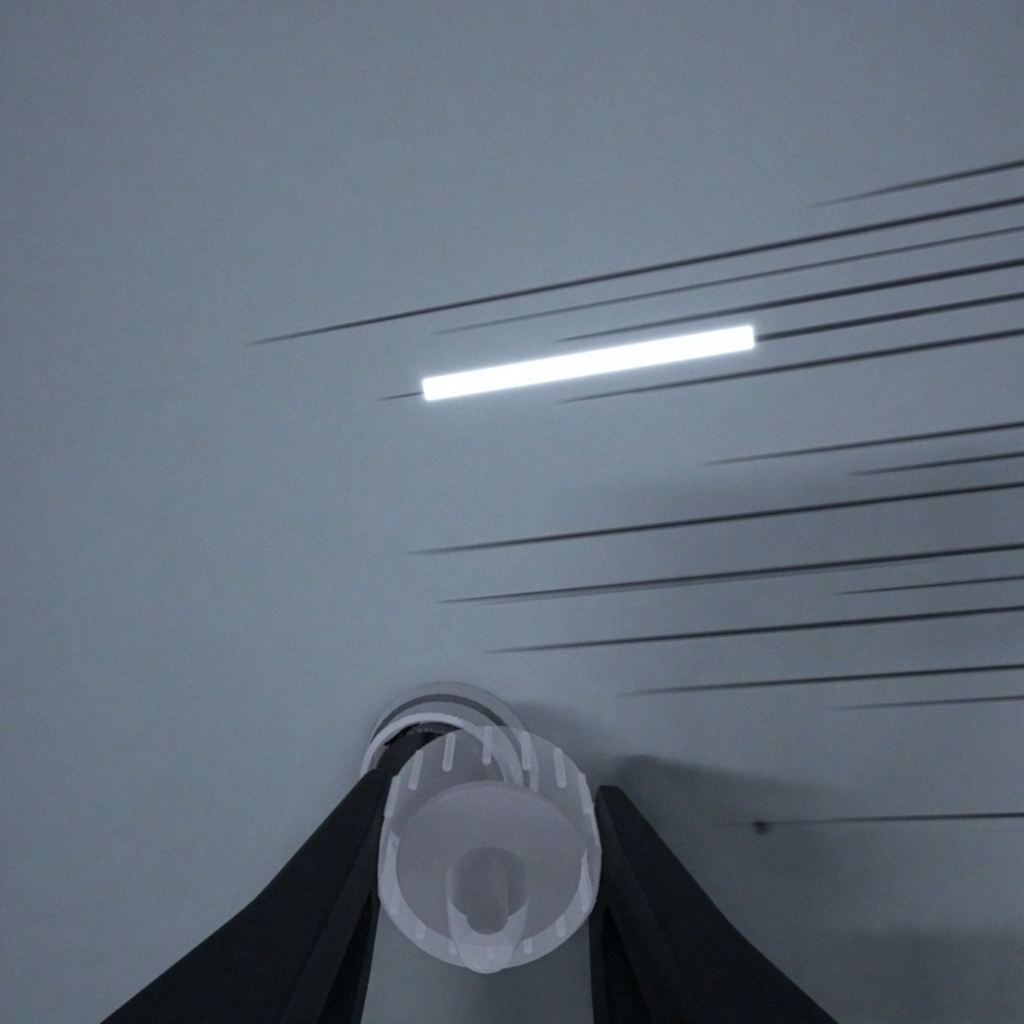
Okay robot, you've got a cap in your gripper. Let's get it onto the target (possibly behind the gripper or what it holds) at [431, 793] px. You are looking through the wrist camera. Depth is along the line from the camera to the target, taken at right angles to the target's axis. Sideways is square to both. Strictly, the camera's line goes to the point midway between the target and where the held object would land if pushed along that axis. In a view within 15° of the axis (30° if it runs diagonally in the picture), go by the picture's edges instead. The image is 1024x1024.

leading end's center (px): (490, 819)
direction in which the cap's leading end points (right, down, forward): [-0.01, -0.23, 0.97]
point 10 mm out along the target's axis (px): (409, 825)
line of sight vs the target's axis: 31.1°
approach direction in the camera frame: [0.20, -0.08, 0.98]
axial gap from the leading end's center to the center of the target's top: 5.5 mm
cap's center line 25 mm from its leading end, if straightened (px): (438, 929)
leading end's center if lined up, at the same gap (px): (420, 810)
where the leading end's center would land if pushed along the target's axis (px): (498, 801)
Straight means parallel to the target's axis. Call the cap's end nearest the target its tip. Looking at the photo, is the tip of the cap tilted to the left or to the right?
To the left.
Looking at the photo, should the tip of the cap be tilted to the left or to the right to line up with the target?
To the right.
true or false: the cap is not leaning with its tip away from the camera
true
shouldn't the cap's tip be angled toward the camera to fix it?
no
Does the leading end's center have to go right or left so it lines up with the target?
left
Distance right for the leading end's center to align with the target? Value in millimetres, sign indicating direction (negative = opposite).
-9.5
